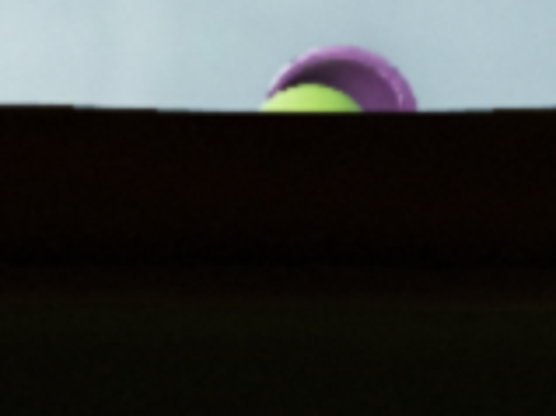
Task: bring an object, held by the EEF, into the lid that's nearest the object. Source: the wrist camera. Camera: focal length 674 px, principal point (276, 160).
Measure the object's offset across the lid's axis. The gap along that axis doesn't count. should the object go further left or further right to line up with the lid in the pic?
further right
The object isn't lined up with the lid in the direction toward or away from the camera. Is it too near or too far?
Too far
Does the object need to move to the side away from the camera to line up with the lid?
No
